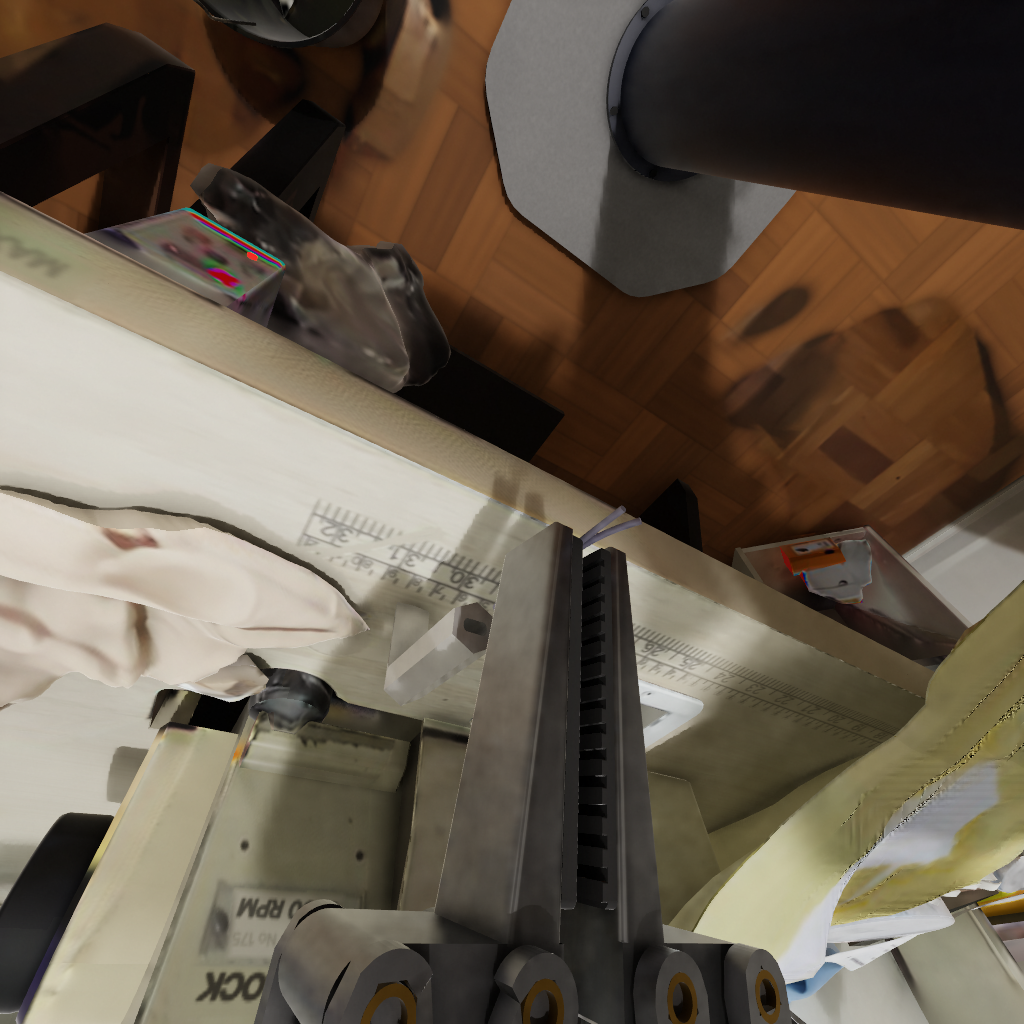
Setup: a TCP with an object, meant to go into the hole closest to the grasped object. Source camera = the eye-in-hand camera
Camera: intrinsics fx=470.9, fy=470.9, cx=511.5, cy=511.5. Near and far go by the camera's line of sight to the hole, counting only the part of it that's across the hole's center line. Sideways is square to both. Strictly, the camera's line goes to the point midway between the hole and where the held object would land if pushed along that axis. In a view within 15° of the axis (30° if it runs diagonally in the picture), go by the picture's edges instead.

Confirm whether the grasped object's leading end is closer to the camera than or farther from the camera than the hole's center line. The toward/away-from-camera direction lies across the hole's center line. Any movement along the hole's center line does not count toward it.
farther

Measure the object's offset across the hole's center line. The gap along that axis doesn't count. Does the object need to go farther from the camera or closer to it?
Closer to the camera, by 2.3 mm.
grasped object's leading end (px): (496, 611)
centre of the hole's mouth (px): (475, 626)
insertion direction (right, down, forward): [-0.53, 0.54, 0.65]
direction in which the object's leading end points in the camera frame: [-0.54, 0.54, 0.64]
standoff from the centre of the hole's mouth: 8.6 mm
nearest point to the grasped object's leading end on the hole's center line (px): (490, 614)
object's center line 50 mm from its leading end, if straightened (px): (623, 512)
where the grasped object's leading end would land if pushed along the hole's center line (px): (481, 623)
